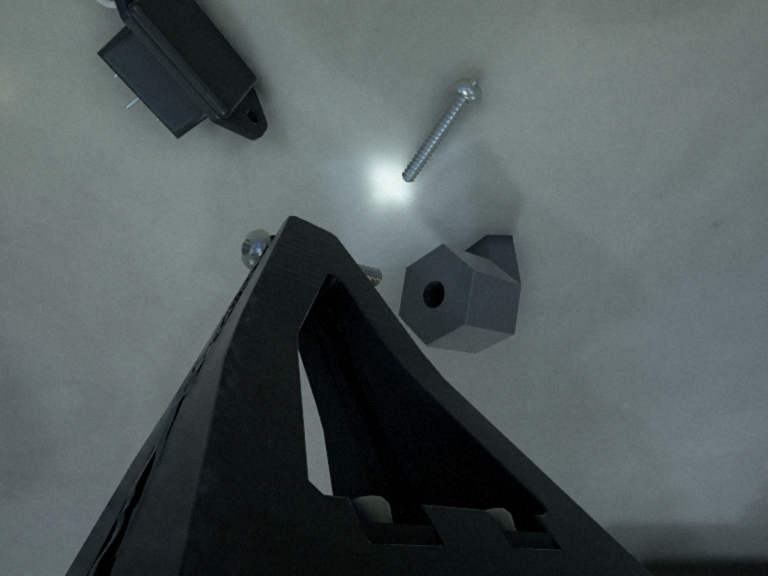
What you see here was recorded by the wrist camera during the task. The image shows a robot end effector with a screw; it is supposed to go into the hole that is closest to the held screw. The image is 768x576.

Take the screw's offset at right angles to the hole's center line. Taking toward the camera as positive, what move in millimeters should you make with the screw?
-7.9 mm

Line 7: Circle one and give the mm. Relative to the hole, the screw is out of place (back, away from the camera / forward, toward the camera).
Forward, toward the camera, 7.9 mm

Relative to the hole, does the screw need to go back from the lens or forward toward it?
Back from the lens, 7.9 mm.
